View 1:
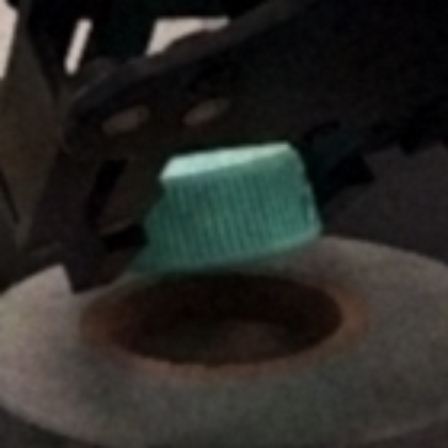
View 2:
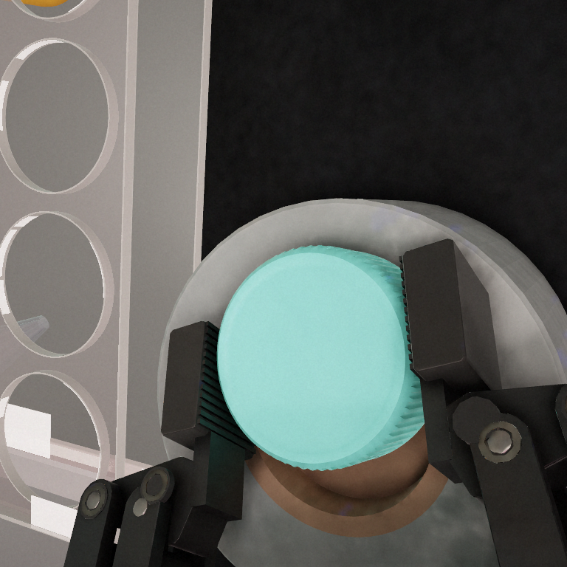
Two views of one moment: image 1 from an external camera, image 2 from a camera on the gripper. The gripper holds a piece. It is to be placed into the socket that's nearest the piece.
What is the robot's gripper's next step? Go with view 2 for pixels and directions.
Tilt the piece's back end 4° right and 10° down in the image, pivoting on its leading end. Move the piece 3.4 mm left and 13.2 mm down in the image. Then slide it straight in.
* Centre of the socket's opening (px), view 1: (218, 314)
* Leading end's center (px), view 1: (212, 246)
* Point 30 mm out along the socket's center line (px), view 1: (189, 119)
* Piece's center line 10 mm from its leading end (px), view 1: (197, 186)
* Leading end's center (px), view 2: (342, 354)
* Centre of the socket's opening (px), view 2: (335, 420)
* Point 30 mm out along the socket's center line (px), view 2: (256, 481)
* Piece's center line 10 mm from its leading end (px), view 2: (316, 356)
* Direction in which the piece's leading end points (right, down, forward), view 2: [0.48, 0.07, 0.87]
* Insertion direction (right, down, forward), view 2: [0.43, -0.10, 0.90]
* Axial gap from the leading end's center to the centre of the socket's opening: 5.9 mm
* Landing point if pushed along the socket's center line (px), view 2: (355, 348)
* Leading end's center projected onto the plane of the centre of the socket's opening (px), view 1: (218, 281)
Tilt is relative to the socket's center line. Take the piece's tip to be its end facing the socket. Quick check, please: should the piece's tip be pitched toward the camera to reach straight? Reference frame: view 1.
No
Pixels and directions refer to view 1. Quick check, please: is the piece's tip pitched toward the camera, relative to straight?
Yes
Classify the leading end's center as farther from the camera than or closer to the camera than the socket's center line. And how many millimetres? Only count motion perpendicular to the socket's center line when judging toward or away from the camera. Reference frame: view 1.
Farther, 13.6 mm
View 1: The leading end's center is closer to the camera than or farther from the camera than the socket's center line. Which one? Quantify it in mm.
Farther, 13.6 mm
